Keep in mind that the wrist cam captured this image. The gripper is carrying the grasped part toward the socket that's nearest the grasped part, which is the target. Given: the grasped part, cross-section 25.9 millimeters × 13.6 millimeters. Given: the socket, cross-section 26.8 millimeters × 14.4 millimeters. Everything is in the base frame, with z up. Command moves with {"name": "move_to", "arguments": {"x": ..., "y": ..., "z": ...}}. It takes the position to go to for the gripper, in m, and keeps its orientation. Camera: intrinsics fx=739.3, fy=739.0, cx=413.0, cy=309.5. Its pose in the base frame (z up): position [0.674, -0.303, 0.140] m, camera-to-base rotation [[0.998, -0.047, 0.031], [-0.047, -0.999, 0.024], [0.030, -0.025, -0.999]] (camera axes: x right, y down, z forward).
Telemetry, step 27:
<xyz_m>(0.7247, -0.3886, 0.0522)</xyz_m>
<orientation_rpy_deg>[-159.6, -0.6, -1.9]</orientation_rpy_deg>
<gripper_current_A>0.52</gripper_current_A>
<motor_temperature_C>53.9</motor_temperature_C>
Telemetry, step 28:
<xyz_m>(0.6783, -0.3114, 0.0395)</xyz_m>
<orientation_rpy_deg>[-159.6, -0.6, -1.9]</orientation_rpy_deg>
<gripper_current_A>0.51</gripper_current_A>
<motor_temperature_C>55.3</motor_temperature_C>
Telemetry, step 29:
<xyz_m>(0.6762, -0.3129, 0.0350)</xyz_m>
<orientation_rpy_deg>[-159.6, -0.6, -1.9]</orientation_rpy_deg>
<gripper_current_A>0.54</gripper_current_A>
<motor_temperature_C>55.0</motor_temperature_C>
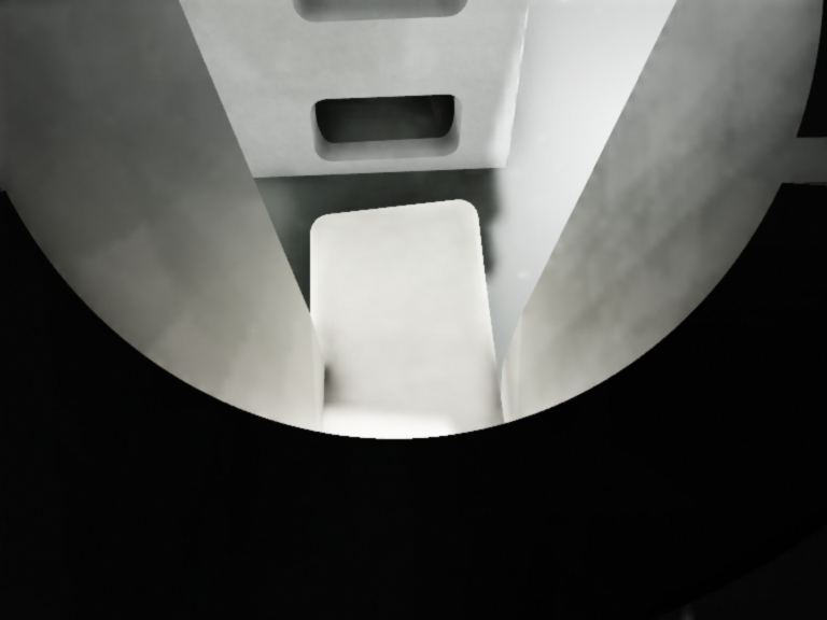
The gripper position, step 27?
(0.7247, -0.3886, 0.0522)
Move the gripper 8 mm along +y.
{"name": "move_to", "arguments": {"x": 0.6762, "y": -0.3049, "z": 0.0350}}
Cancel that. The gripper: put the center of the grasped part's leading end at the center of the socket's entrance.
{"name": "move_to", "arguments": {"x": 0.6756, "y": -0.2937, "z": 0.0195}}
